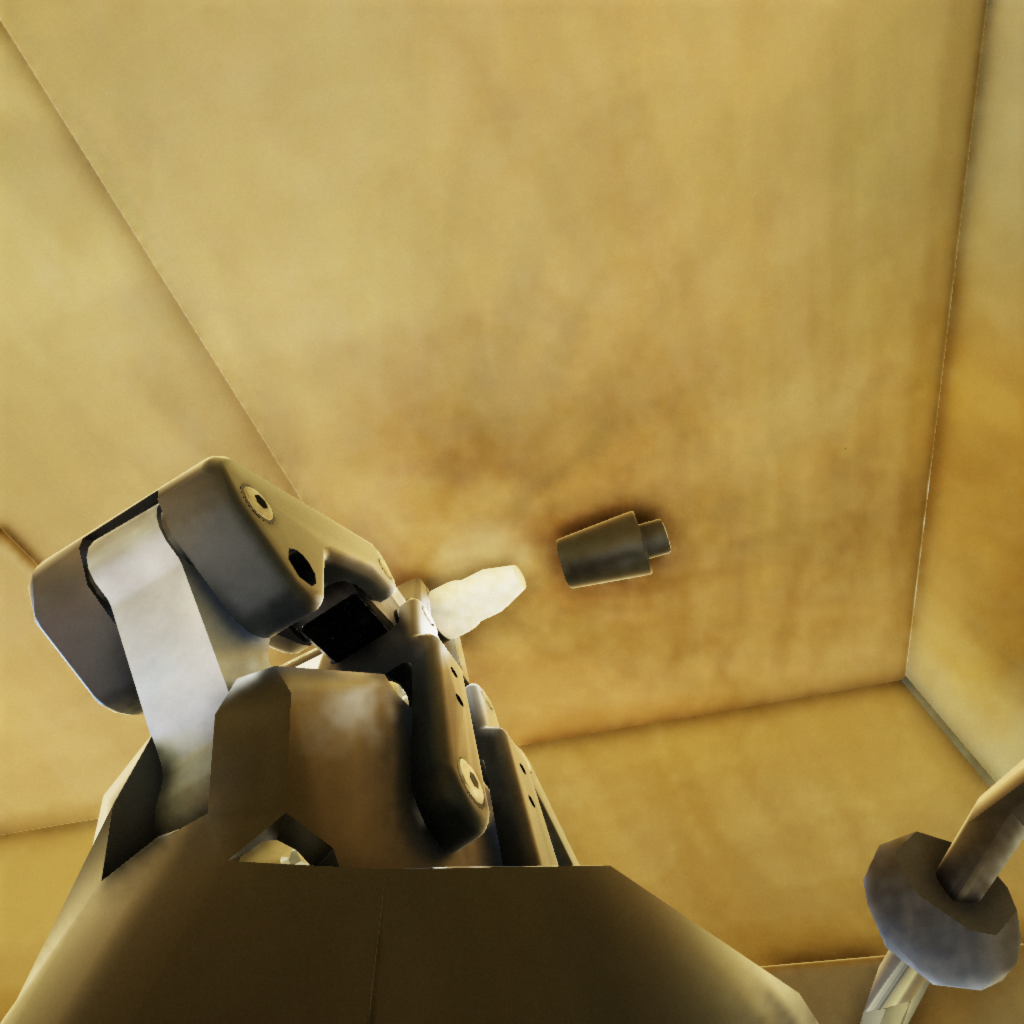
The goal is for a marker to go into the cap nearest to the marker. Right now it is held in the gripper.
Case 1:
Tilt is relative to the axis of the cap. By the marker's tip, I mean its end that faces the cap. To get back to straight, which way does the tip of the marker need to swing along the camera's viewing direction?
Away from the camera
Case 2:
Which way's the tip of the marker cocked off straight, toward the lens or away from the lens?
Toward
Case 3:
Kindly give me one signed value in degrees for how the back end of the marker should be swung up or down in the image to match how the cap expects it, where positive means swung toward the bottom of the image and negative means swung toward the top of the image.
-10°
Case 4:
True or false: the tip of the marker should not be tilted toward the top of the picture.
True
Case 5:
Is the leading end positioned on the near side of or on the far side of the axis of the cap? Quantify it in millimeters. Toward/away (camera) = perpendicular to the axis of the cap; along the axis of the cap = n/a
Hard to tell from this view: probably between 5.0 mm to the near side and 5.0 mm to the far side. I'd look again from closer, or from another side.
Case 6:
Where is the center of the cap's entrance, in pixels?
(565, 563)
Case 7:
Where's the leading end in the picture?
(519, 576)
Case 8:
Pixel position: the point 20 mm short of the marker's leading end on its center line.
(465, 603)
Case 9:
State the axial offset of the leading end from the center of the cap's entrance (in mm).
15.0
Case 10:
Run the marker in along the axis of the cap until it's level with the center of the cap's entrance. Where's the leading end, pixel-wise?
(566, 563)
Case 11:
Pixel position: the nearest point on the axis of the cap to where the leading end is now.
(518, 576)
